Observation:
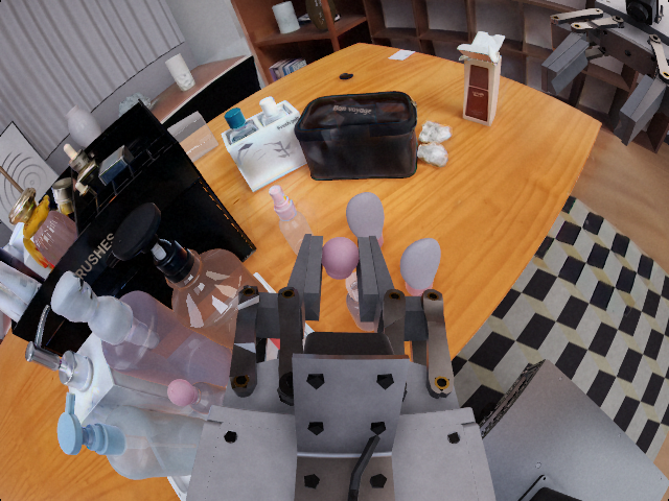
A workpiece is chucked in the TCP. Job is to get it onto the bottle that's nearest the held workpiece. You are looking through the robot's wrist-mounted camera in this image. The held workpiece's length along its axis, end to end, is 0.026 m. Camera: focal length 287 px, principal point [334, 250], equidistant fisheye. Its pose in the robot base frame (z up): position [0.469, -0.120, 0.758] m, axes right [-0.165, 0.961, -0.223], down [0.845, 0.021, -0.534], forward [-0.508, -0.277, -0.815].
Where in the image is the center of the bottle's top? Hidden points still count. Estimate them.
[356, 281]
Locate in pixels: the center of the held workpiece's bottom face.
[339, 268]
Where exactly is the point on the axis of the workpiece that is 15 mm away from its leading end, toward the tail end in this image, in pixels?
[340, 254]
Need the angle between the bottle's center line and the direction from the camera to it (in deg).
28
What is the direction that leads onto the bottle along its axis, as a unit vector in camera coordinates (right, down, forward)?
[0.22, 0.53, 0.82]
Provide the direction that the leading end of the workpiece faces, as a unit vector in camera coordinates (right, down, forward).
[-0.03, 0.66, 0.75]
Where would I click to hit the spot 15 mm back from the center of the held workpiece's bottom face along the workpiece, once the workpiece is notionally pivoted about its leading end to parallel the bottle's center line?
[334, 257]
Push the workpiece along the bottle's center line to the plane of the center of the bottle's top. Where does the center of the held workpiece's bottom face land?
[348, 290]
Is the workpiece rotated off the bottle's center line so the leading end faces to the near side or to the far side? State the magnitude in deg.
4 degrees to the near side
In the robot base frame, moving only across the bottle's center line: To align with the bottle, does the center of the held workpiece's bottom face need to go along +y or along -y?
+y
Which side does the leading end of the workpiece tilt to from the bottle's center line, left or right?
Left
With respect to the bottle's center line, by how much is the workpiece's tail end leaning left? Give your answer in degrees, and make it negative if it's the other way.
-16
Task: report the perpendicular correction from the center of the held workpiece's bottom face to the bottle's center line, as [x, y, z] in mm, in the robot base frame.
[-8.2, 4.9, 0.0]
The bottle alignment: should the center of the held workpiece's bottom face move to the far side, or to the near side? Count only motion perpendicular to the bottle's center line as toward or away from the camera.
Far side
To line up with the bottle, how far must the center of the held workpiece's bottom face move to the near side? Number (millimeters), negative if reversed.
-5
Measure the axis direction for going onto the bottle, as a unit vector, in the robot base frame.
[0.00, 0.00, -1.00]
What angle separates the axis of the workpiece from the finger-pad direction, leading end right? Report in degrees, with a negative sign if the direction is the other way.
0
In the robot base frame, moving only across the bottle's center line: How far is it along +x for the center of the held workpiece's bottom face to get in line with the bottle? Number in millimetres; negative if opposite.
-8
